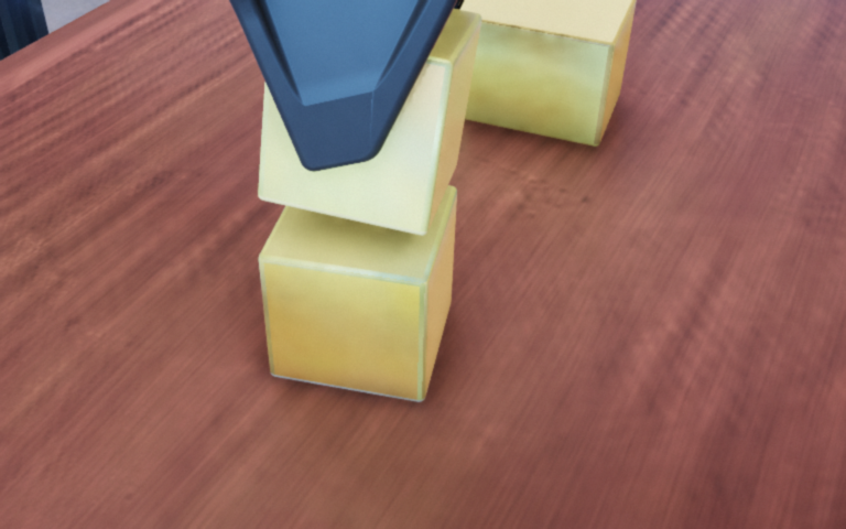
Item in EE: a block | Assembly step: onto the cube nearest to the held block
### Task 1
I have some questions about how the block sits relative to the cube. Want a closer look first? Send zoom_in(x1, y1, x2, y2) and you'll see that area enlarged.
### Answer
zoom_in(230, 10, 550, 330)
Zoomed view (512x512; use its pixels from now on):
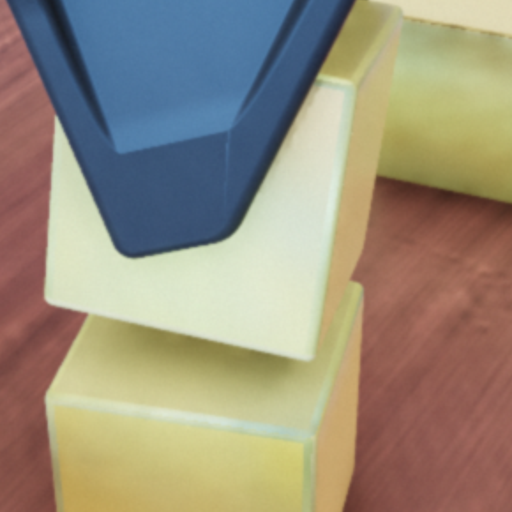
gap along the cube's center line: 6 mm
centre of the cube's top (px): (211, 334)
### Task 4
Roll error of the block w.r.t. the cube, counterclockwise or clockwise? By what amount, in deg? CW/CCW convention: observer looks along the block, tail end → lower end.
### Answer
1° clockwise
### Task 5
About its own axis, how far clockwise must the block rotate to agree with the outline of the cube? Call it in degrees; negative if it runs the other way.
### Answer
-1
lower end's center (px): (212, 276)
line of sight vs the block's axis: 65°
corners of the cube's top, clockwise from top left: (120, 245), (366, 278), (318, 438), (40, 396)
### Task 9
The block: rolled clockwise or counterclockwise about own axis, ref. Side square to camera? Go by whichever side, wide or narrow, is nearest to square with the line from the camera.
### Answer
clockwise
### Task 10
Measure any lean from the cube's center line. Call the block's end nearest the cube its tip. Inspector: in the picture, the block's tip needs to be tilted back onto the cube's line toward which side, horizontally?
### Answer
Right
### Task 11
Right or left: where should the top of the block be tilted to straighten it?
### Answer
left
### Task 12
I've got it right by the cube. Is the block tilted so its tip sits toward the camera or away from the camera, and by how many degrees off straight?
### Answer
Tip toward the camera, 10°
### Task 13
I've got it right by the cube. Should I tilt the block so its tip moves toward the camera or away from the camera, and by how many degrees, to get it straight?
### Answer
Tip away from the camera, 10°
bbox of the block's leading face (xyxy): [39, 200, 363, 366]
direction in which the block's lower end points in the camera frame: [-0.14, 0.86, 0.49]
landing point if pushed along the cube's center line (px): (213, 320)
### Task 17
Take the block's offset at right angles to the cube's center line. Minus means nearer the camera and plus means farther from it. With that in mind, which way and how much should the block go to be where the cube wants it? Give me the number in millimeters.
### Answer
-3 mm
